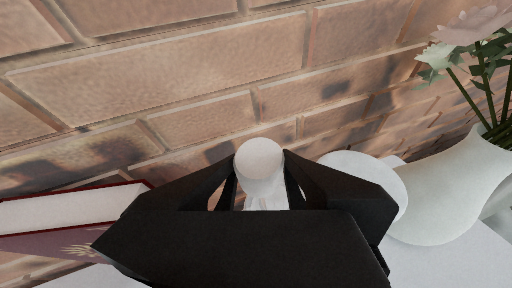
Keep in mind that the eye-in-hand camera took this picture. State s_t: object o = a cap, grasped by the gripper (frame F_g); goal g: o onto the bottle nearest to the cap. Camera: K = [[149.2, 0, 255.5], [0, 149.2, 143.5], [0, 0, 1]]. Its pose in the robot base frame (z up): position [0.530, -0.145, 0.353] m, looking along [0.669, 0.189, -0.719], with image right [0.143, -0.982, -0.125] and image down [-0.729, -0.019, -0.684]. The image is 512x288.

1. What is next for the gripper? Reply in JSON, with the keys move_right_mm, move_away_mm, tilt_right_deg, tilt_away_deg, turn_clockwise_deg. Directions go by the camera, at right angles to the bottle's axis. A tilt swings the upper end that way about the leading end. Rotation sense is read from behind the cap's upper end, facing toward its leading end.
{"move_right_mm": 11.1, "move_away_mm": -0.7, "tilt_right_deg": -2, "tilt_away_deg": 7, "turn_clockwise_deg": 0}
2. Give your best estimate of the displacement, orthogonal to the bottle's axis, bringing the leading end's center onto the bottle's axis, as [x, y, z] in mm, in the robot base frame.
[1.6, -11.0, 0.0]
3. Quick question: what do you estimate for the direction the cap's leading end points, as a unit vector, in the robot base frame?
[0.10, 0.06, -0.99]
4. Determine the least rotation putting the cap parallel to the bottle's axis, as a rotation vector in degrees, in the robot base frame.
[-3, 6, 0]
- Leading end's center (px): (260, 175)
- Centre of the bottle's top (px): (274, 185)
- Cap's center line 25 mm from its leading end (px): (258, 159)
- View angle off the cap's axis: 25 degrees
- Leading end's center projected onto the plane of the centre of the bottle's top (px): (262, 186)
